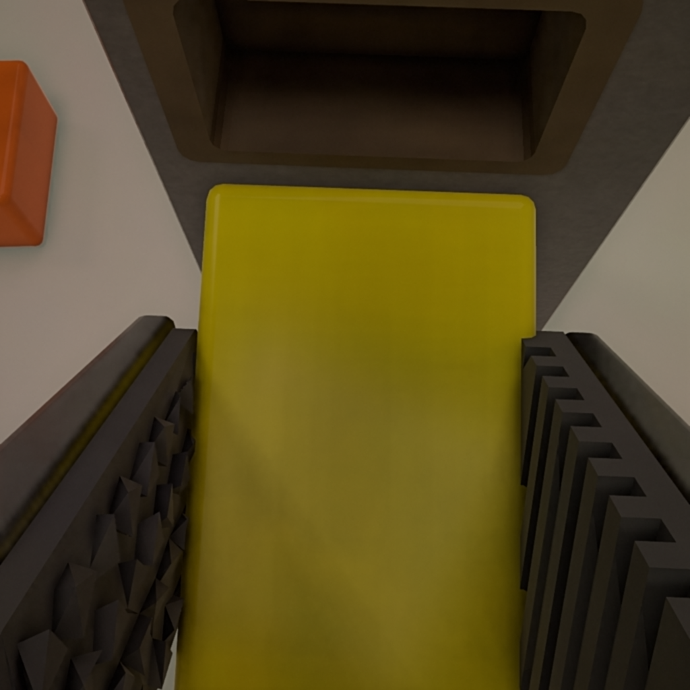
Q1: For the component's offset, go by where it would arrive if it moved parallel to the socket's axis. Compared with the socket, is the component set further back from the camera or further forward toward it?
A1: Further back
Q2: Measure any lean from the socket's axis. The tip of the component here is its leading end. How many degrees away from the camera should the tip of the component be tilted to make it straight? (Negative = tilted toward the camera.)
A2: 11°
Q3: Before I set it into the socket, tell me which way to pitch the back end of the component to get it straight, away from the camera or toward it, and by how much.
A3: Toward the camera by 11°
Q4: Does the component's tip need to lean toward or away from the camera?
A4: It needs to lean away from the camera.
